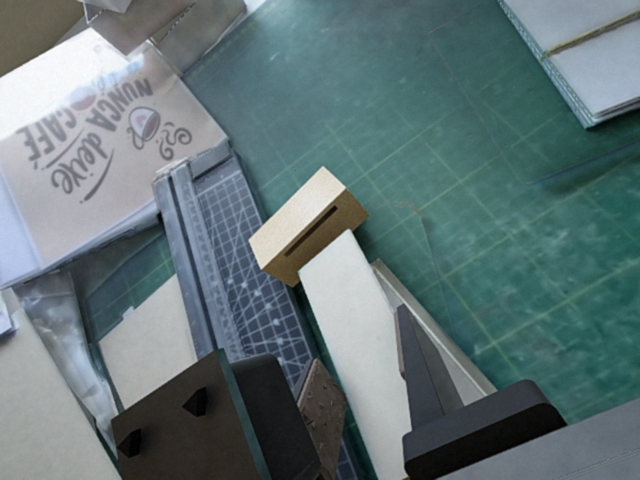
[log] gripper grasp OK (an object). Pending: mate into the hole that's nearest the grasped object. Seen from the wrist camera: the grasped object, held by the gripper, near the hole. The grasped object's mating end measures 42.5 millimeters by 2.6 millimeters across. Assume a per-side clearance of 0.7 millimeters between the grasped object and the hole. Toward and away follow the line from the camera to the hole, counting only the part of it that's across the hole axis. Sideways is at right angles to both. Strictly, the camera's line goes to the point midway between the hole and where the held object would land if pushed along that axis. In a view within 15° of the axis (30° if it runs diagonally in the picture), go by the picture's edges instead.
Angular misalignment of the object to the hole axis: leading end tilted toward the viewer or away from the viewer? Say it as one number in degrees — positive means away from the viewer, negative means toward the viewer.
-12
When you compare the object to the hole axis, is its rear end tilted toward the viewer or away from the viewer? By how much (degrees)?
12° away
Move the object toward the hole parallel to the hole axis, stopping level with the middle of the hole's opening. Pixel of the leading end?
(311,235)
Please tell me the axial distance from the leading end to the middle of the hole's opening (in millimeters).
16.2
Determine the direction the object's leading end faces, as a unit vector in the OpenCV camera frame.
[-0.35, -0.75, 0.56]
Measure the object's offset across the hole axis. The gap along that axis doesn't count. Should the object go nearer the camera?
Yes
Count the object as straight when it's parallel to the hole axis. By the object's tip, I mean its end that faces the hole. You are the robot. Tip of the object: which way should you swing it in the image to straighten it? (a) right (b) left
b
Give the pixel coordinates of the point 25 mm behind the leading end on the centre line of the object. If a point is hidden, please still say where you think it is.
(339,286)
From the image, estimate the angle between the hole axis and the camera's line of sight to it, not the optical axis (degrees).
41
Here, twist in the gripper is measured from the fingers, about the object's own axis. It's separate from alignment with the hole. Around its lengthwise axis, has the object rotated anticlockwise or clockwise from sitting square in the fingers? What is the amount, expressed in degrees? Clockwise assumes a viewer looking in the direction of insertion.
11° anticlockwise
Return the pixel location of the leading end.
(322,250)
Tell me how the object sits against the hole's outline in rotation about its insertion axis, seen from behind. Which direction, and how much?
Counterclockwise, 12 degrees
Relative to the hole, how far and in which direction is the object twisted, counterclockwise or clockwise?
It's twisted 12° counterclockwise.
